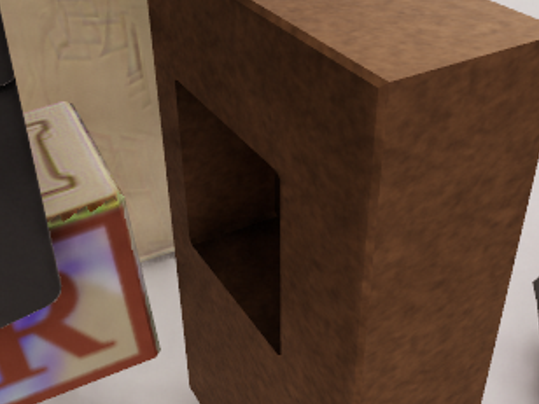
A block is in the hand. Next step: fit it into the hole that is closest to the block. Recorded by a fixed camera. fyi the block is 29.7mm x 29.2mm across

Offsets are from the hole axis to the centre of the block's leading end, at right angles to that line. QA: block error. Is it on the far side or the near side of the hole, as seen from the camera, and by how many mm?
Far side, 2.1 mm

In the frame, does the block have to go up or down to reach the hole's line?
It has to go down in the frame.

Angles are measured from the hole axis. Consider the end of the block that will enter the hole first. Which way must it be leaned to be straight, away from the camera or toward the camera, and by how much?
Away from the camera, 6°

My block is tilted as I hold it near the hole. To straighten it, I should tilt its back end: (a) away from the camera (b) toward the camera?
b
